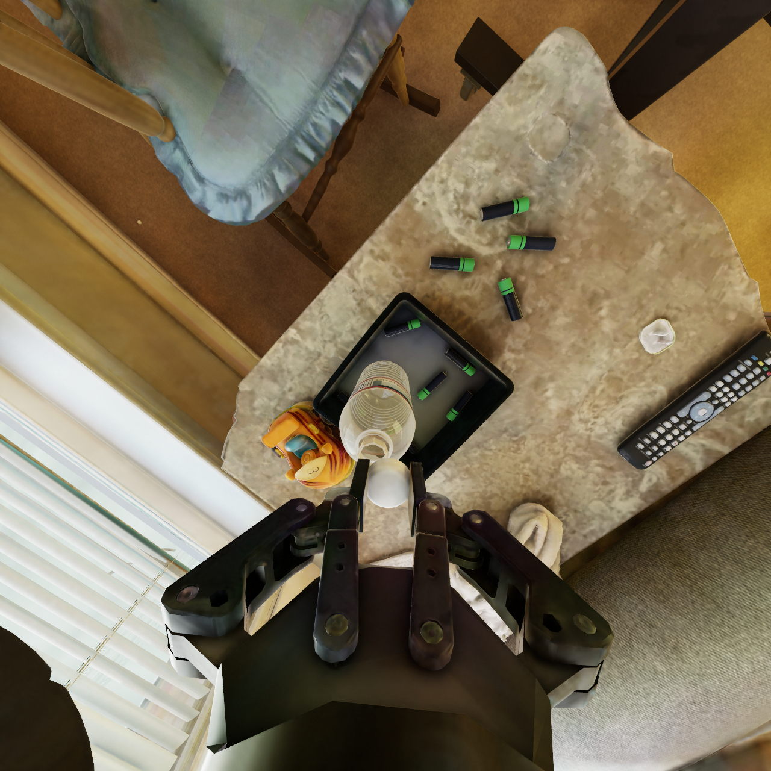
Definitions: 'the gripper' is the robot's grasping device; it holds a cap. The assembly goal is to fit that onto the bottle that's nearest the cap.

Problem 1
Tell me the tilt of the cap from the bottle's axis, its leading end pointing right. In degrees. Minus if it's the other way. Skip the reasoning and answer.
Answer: 0
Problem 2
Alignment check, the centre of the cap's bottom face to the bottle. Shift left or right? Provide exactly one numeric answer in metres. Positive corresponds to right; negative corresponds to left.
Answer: -0.0116
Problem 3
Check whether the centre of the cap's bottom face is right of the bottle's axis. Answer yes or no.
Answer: yes
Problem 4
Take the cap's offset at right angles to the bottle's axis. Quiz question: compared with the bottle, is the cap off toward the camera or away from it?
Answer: Toward it
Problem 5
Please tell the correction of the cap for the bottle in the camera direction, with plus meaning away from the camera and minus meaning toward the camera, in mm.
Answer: +4.0 mm
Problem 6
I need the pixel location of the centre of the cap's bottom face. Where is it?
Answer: (388, 478)
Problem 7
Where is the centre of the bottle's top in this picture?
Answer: (372, 456)
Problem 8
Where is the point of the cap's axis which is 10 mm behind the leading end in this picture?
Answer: (388, 487)
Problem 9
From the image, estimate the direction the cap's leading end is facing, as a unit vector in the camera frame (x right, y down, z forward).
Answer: [0.03, -0.25, 0.97]
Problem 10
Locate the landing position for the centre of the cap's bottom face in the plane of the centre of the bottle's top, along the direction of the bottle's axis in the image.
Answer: (389, 453)
